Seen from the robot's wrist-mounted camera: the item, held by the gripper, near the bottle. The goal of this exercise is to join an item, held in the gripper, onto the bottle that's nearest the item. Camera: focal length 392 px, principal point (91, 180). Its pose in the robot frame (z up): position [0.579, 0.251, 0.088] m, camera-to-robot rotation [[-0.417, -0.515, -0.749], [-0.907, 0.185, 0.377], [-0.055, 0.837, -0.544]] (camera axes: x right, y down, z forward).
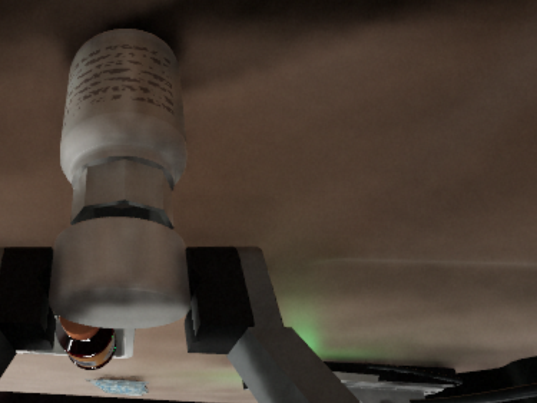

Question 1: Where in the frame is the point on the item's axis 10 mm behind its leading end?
(118, 291)
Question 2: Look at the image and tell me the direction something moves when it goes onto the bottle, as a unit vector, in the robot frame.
[0.00, 0.00, -1.00]
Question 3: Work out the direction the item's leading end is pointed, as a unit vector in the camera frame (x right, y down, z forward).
[0.05, -0.82, 0.57]
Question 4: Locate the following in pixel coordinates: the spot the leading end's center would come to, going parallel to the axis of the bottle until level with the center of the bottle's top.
(119, 226)
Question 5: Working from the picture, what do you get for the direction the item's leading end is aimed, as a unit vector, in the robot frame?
[-0.03, 0.02, -1.00]
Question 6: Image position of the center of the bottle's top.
(121, 225)
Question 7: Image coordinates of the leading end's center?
(119, 248)
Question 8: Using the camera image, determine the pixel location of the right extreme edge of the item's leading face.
(184, 249)
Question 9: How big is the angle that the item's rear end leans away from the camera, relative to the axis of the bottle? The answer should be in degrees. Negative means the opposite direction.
-2
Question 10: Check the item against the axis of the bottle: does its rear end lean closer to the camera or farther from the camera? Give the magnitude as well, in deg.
Closer, 2 degrees
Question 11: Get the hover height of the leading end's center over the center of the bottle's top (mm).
5.6 mm
